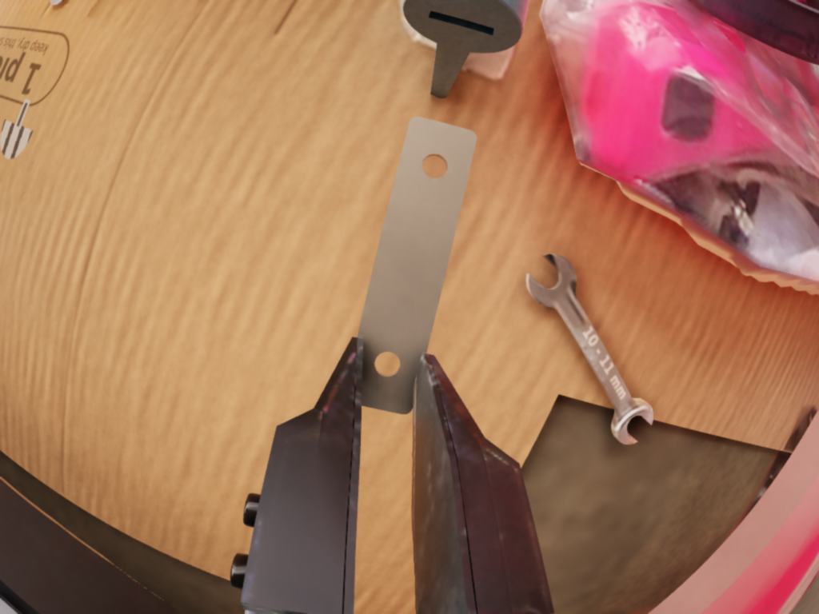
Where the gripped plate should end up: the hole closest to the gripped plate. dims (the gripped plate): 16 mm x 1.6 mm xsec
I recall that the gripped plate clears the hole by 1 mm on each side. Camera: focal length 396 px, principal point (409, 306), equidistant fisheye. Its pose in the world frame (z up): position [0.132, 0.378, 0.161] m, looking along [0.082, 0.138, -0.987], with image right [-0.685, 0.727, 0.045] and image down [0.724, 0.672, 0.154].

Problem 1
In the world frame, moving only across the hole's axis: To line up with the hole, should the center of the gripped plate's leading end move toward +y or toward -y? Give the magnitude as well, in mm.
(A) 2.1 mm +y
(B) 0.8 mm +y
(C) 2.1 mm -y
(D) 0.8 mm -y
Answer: C

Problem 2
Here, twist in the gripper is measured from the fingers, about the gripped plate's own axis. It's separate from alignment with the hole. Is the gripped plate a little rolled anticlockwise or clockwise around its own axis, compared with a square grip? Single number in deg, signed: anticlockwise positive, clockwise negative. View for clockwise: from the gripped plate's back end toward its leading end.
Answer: +6.4

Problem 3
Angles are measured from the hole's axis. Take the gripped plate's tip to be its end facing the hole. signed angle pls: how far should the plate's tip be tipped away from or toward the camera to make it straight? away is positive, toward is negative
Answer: -3.8°

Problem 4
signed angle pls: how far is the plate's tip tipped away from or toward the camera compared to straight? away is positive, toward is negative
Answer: +3.8°

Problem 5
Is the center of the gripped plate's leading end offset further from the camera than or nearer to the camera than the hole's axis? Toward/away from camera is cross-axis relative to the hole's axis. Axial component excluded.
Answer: Nearer

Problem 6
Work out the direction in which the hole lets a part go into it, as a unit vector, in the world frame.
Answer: [-0.88, -0.48, 0.00]

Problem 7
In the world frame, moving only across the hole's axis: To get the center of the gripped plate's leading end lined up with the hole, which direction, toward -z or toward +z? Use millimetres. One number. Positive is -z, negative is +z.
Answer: +5.3

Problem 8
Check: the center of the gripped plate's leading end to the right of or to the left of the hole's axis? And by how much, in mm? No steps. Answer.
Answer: 2.6 mm right

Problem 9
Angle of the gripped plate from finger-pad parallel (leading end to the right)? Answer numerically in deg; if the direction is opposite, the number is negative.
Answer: -0.4

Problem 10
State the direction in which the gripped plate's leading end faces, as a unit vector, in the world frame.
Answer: [-0.87, -0.49, -0.07]

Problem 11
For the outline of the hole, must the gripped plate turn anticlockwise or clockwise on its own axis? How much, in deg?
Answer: 0.2 deg anticlockwise

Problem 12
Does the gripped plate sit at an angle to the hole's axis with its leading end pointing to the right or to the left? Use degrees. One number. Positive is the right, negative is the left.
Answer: -1.1

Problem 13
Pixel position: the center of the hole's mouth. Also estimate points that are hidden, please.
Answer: (461, 22)

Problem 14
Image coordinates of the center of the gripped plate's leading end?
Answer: (444, 124)

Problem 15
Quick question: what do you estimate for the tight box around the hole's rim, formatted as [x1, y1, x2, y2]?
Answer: [428, 10, 495, 35]

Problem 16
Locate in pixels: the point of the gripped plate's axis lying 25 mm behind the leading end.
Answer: (420, 225)

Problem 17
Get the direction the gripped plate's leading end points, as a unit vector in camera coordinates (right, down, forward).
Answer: [0.23, -0.97, -0.07]

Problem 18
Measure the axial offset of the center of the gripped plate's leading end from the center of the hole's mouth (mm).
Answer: 32.9

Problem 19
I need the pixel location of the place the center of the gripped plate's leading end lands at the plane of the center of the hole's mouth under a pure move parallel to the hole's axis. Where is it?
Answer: (474, 15)
